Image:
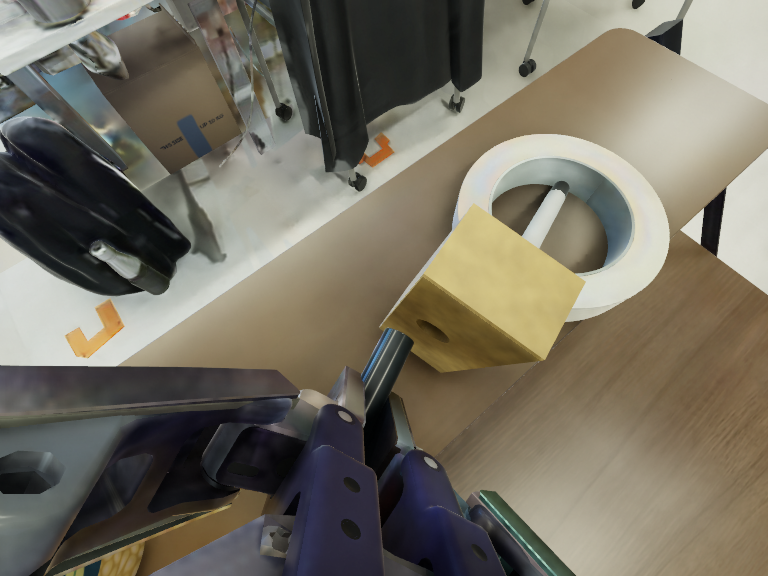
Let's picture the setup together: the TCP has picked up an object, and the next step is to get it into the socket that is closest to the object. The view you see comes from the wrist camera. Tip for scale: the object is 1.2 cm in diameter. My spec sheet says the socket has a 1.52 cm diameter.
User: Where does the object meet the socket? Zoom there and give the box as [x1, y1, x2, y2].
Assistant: [350, 260, 520, 430]
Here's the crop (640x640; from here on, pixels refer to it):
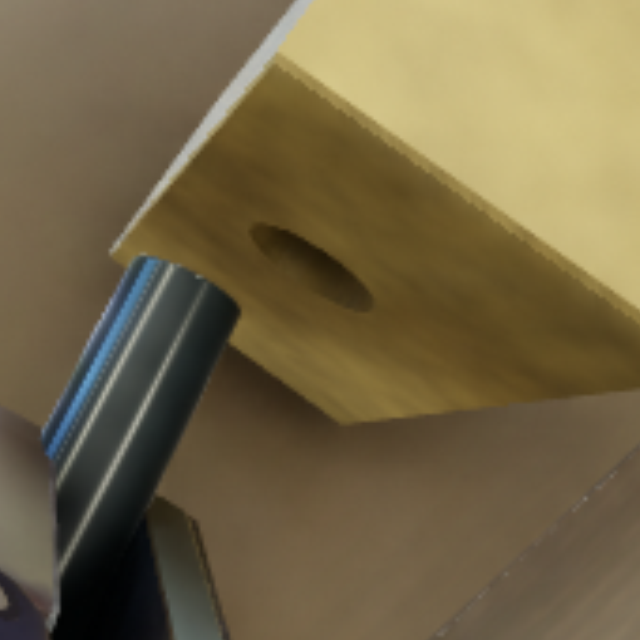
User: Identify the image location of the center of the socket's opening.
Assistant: [311, 268]
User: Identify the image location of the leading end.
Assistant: [187, 285]
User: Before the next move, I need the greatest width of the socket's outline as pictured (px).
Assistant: 150 px
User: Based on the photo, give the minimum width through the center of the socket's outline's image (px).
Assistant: 40 px
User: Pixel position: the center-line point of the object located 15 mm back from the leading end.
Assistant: [118, 423]
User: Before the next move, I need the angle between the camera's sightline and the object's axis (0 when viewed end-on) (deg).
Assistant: 76°
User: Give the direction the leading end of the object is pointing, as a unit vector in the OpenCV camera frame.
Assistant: [0.45, -0.83, 0.34]
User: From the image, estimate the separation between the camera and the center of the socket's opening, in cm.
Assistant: 14.2 cm
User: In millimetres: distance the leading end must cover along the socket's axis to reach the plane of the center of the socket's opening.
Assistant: 10.0 mm
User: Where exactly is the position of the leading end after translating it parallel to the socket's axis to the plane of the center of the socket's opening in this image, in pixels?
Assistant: [242, 205]
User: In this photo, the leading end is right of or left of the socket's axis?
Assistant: Left
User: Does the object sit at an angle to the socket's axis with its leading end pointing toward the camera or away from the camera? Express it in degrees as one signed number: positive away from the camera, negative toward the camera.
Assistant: 2
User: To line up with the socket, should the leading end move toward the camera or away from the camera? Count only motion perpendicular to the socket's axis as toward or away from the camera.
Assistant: Away
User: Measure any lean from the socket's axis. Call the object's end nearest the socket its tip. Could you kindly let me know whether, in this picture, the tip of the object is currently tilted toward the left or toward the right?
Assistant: The tip is tilted toward the left.
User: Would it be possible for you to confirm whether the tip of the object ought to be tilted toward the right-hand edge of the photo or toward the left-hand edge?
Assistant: It ought to be tilted toward the right-hand edge.
